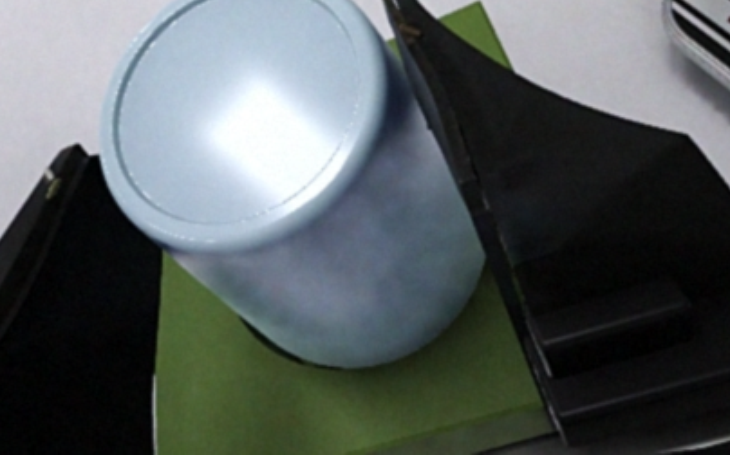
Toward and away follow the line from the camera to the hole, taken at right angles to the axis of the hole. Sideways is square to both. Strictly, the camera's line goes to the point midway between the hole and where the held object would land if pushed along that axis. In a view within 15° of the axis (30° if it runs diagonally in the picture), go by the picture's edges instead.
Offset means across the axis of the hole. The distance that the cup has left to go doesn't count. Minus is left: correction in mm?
-1.2 mm
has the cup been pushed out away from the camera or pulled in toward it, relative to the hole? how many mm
pulled in toward the camera, 5.7 mm
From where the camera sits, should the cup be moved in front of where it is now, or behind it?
behind
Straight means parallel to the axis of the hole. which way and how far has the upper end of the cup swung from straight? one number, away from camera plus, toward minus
-11°
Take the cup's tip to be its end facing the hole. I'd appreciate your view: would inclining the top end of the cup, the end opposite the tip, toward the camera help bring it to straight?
No
